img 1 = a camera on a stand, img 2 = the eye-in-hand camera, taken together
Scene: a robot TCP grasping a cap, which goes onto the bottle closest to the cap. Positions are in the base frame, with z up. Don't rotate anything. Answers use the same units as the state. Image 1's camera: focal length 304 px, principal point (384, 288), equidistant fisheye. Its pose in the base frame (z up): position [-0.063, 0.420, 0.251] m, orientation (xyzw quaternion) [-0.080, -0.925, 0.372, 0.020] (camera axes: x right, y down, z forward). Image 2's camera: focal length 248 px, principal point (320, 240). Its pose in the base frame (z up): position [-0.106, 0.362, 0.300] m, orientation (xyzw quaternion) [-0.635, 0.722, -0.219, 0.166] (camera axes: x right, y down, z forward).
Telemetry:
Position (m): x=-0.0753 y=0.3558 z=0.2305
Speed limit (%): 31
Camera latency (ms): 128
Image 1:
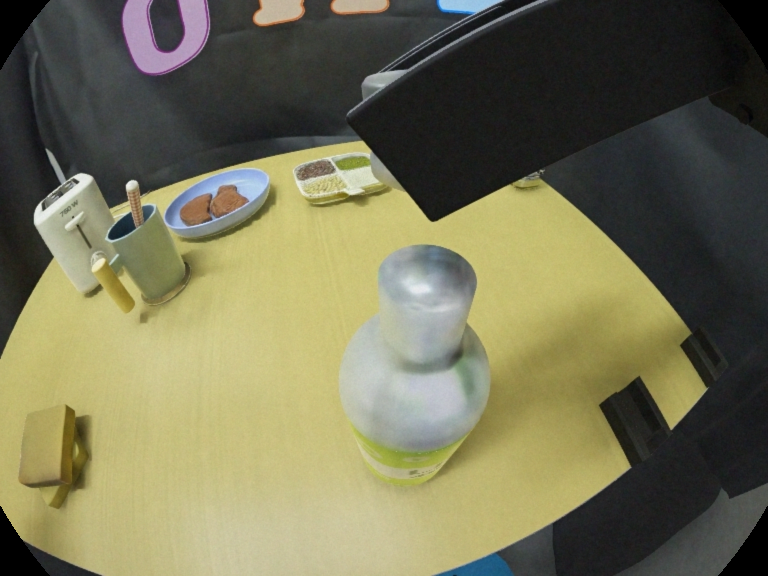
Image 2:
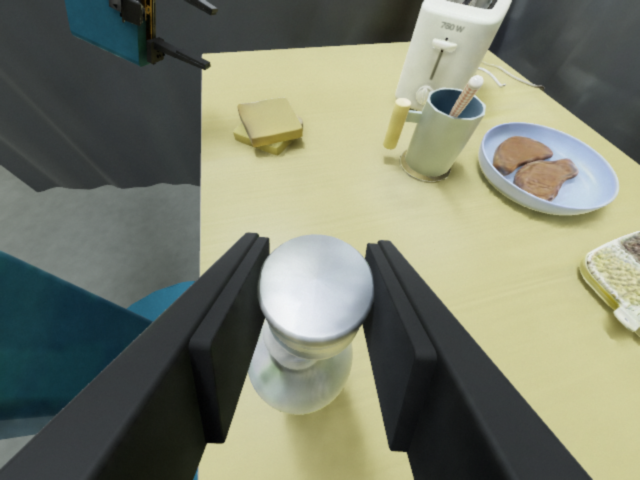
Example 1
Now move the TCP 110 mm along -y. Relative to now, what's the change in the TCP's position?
x=0.0000 y=-0.1100 z=0.0000
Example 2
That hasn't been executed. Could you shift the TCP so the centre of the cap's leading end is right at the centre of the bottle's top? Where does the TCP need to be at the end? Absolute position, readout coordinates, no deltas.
x=-0.0738 y=0.3626 z=0.2030
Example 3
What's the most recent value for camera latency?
128 ms
